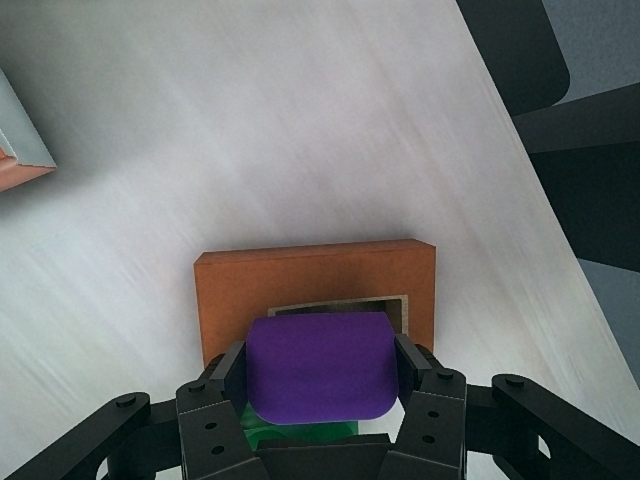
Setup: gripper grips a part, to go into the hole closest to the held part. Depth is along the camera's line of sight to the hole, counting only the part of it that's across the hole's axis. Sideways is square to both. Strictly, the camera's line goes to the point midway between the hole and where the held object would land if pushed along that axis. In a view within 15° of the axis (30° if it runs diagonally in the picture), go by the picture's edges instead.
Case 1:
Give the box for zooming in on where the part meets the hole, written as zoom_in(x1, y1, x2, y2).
zoom_in(120, 130, 470, 480)
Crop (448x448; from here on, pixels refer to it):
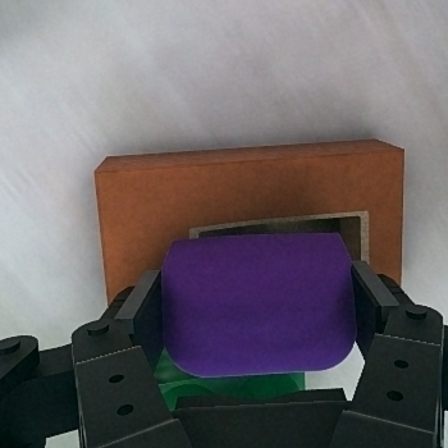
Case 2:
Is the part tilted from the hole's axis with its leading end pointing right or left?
right
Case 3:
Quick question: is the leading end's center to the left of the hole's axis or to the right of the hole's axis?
left
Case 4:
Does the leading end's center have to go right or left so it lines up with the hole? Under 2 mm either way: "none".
right
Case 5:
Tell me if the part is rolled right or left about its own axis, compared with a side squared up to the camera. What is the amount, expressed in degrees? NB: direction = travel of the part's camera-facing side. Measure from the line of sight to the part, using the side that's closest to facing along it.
0 degrees
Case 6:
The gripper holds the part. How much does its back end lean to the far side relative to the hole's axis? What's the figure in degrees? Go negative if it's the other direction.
1
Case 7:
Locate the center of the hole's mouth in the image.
[283, 262]
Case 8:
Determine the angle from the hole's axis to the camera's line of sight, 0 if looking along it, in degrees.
28
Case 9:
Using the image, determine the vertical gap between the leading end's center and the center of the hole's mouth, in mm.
5.1
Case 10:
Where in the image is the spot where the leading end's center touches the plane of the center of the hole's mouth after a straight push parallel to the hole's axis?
[255, 265]
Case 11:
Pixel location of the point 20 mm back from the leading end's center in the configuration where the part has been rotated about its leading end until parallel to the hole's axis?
[267, 298]
